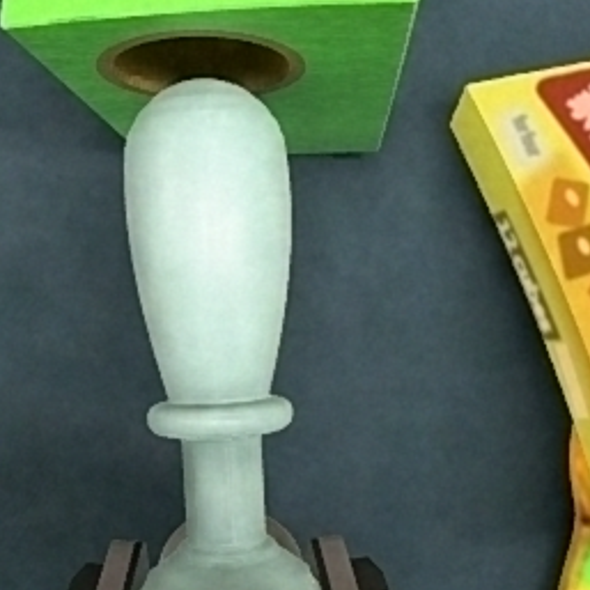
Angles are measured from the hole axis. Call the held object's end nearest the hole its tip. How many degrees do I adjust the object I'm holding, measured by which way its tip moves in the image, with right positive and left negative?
4°

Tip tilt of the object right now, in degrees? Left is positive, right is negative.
+4°

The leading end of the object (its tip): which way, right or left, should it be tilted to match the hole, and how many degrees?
Right, 4°
